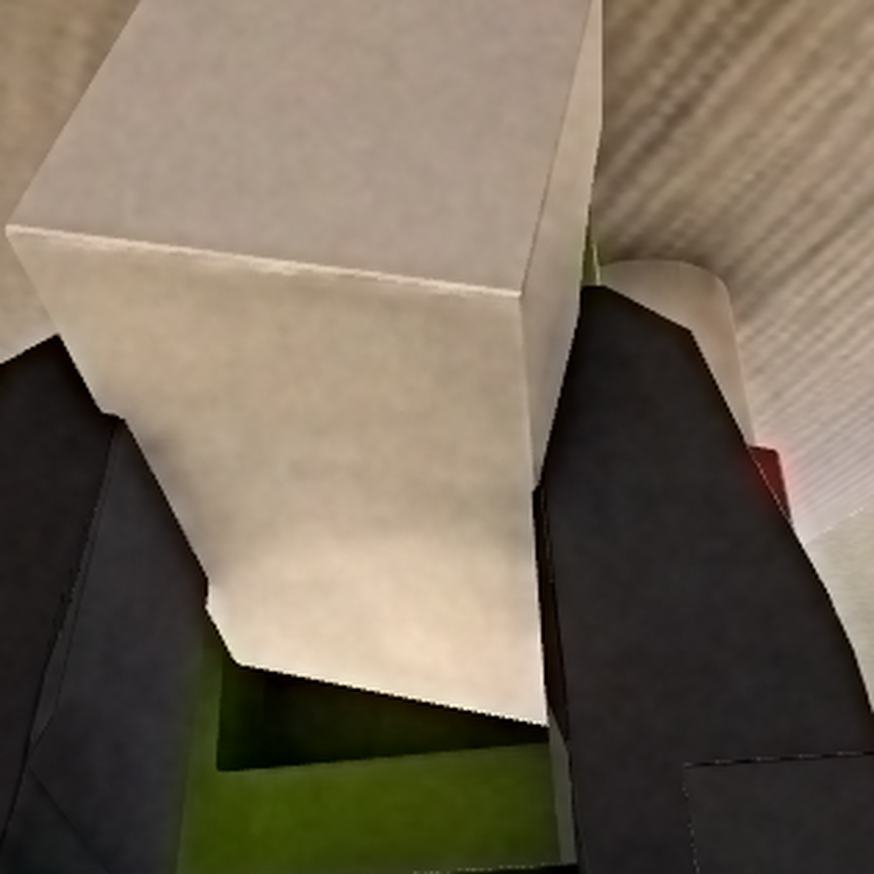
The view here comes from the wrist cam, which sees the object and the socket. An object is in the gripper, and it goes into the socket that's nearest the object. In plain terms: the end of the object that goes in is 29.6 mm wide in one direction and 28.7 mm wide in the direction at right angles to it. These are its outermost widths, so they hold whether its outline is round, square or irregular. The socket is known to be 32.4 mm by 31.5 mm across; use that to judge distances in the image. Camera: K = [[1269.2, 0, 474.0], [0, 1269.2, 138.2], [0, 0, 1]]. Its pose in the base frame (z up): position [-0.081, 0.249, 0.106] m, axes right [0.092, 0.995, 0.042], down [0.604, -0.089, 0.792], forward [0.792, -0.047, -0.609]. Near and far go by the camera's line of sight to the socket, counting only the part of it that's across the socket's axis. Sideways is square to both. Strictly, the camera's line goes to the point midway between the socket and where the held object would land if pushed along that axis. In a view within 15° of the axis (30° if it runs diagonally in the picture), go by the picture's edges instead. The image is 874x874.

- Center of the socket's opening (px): (385, 583)
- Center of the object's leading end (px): (429, 549)
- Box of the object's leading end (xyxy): [235, 400, 603, 732]
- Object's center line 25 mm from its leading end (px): (399, 411)
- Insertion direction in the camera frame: [0.15, 0.60, 0.79]
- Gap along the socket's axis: 4 mm
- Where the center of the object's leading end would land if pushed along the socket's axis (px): (437, 565)
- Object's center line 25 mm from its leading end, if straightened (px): (373, 444)

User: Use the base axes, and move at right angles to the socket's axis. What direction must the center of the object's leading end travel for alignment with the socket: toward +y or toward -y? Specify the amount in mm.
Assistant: -y, 5 mm

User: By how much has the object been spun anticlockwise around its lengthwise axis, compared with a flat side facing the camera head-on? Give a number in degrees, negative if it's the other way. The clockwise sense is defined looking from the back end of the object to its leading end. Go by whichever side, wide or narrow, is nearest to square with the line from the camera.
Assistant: -25.1

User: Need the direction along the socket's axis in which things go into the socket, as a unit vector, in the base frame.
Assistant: [1.00, 0.06, 0.00]

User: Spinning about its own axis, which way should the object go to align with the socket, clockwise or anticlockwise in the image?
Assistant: It should go anticlockwise.

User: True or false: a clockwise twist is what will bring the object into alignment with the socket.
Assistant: False

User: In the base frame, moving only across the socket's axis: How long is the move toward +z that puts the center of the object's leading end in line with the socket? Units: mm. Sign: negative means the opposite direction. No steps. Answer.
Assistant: 1

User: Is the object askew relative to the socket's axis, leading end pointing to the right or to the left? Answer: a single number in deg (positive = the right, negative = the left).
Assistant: -7.4

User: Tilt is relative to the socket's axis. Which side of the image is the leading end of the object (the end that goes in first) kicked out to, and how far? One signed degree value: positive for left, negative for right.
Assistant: 7.4°

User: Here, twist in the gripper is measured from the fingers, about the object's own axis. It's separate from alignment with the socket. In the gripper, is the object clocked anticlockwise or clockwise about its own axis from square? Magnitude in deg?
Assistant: Clockwise, 14.5°

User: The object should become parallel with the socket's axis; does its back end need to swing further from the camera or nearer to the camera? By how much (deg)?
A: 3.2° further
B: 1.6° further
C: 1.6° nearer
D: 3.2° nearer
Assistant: D

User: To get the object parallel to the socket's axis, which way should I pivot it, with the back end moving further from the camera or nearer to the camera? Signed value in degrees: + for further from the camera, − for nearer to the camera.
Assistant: -3.2

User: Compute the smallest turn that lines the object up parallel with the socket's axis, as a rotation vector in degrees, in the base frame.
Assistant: [0, 6, 5]

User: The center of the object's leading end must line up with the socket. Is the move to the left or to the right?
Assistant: Left

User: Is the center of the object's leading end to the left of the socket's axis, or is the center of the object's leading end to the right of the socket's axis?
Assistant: Right
